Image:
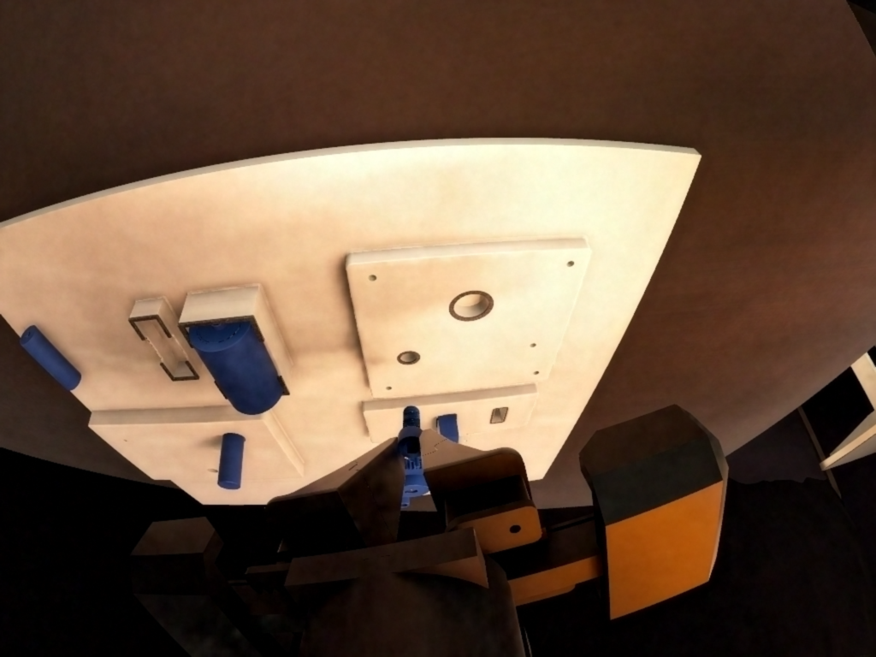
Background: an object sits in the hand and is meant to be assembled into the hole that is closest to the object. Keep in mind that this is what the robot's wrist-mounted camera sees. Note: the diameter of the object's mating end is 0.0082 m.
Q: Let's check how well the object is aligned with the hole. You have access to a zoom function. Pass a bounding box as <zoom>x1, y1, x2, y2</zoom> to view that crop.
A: <zoom>300, 330, 480, 510</zoom>
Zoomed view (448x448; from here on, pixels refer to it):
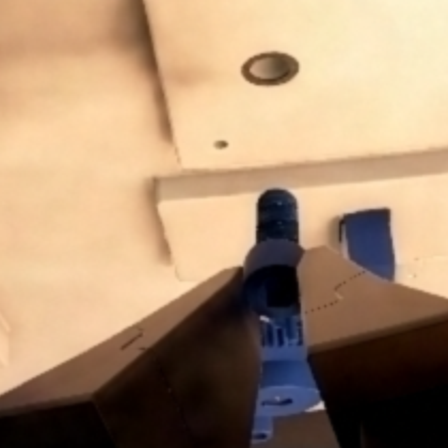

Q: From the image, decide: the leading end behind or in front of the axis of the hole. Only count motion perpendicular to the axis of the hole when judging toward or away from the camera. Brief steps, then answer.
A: Leading end at (277, 203), hole at (270, 69)
Gap along the axis ≈ 34.4 mm
Pushed straight in, it lands at (262, 63)
Its miss has a component of 6.6 px toward the viewer
Scale that way ≈ 2.71 px/mm
Offset = 6.6 / 2.71 = 2.4 mm
Answer: in front

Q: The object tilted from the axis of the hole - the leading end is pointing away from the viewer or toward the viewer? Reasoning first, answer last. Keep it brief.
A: If it were straight, the object would be seen about 61° from end-on
It's seen about 34° from end-on
Its rear end leans 61 - 34 = 27° toward the viewer, so its leading end points away from the viewer
Answer: away

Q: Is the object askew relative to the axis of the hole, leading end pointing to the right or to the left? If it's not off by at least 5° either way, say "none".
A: none

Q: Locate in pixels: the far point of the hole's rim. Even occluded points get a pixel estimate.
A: (271, 81)

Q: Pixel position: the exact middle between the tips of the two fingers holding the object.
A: (287, 272)

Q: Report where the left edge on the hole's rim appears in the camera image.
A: (250, 71)

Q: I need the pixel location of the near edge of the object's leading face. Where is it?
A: (275, 186)

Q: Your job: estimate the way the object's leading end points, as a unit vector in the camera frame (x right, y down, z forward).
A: [-0.05, -0.40, 0.91]

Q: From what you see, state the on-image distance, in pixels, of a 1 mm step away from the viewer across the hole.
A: 2.7

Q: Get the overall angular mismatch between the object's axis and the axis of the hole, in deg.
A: 27°
